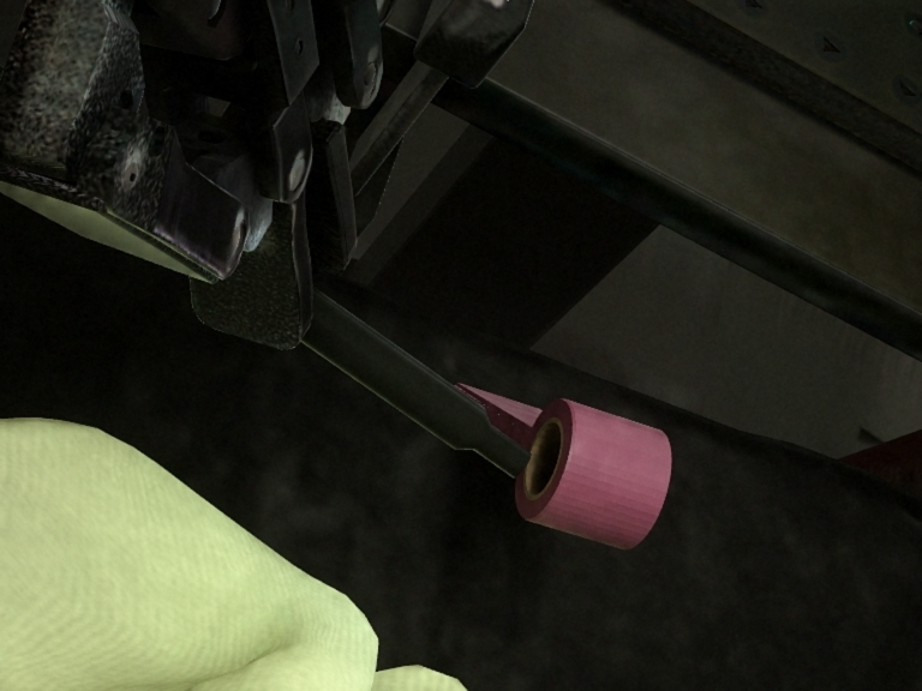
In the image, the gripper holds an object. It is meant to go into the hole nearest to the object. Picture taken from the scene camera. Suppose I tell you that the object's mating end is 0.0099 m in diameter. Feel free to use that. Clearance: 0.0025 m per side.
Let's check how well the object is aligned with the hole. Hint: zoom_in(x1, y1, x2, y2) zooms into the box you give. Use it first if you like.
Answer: zoom_in(380, 350, 630, 600)
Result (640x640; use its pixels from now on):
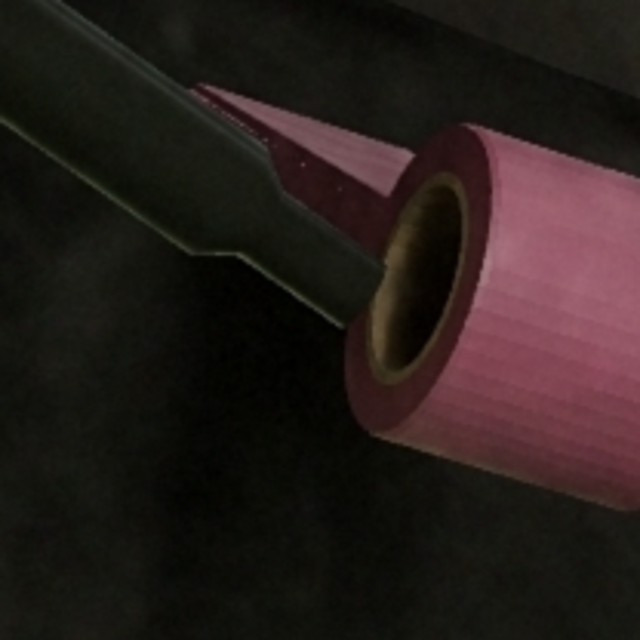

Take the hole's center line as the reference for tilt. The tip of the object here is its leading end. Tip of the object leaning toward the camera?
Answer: Yes

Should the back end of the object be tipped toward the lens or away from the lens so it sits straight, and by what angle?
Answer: Toward the lens, 6°

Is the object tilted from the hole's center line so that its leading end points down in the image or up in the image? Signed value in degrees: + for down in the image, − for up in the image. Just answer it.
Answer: 17

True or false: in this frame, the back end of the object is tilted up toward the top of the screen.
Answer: True

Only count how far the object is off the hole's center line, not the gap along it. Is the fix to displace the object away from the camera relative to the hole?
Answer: No

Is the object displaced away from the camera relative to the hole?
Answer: Yes
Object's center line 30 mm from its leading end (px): (48, 73)
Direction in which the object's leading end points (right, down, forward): [0.80, 0.57, 0.19]
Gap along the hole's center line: 2.5 mm
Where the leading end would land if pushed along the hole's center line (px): (392, 304)
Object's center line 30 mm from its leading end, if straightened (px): (5, 184)
